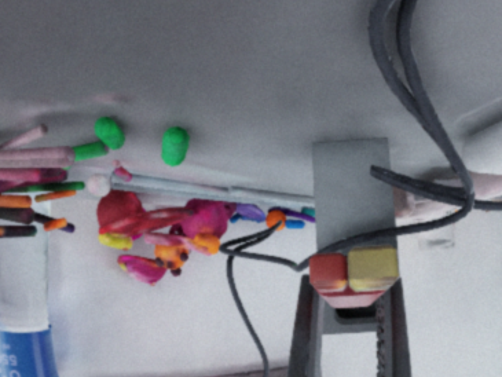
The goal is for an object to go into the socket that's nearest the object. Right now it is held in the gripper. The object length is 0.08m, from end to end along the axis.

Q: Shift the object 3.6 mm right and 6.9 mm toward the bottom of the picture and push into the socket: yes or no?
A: No. Tilt the object's tail end 11 degrees toward the bottom of the picture, pivoting on its leading end. Then make that move, and push it straight in.

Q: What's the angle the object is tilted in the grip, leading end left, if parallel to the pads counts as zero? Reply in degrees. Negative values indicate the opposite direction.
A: 0

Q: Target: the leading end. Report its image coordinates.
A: (351, 295)

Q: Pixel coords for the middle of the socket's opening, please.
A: (359, 309)

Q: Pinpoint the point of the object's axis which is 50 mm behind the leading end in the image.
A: (351, 282)

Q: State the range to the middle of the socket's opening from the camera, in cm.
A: 15.7 cm

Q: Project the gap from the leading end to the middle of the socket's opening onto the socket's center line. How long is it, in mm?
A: Unclear when looking along the axis: probably 0 to 11 mm. A side view would settle it.

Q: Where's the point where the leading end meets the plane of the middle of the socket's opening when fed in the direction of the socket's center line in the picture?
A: (351, 295)
